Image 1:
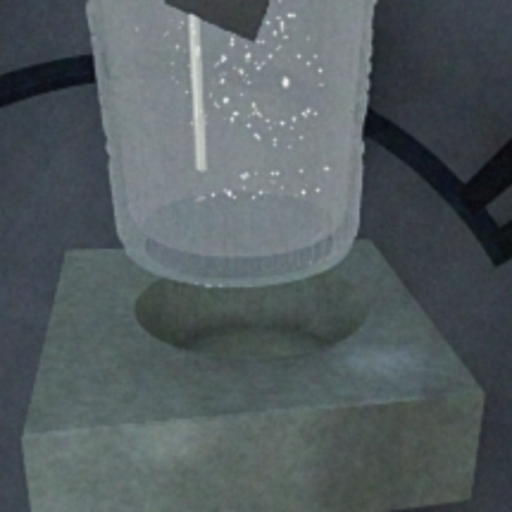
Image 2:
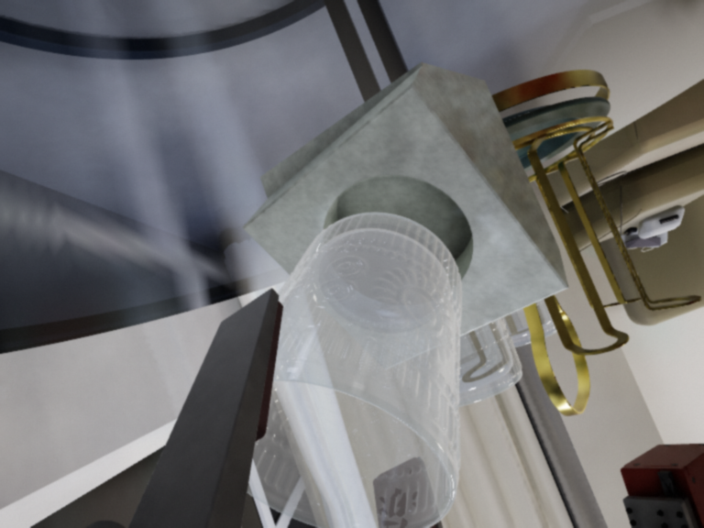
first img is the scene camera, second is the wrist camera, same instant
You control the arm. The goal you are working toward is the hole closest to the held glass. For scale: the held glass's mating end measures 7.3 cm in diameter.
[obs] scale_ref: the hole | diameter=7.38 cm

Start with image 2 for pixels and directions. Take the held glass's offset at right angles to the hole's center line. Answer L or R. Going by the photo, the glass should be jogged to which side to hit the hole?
R
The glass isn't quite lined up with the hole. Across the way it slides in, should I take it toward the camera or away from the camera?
toward
